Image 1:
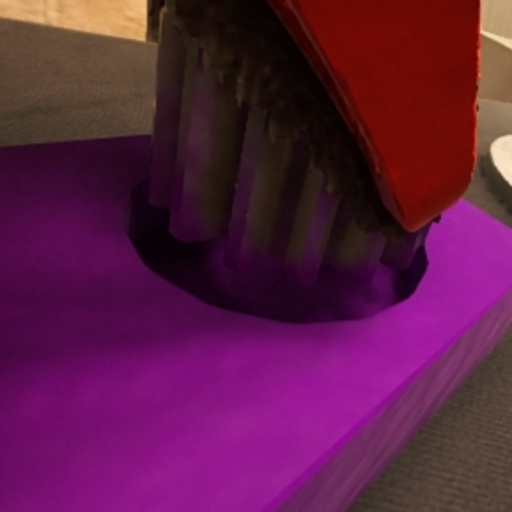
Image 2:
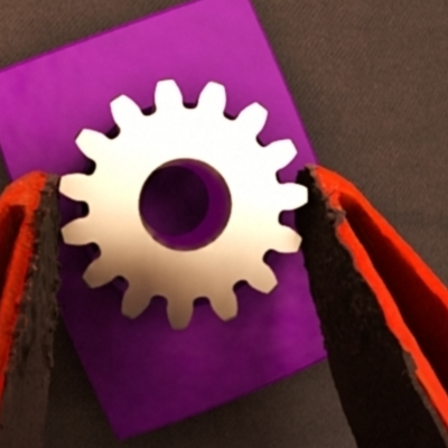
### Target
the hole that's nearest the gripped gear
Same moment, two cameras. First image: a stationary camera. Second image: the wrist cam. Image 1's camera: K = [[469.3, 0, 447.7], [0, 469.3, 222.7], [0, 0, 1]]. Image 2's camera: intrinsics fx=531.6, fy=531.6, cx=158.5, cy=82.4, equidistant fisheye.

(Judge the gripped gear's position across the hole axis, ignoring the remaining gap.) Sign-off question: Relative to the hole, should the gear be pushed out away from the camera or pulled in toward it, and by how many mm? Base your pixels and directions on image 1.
In toward the camera, 2 mm
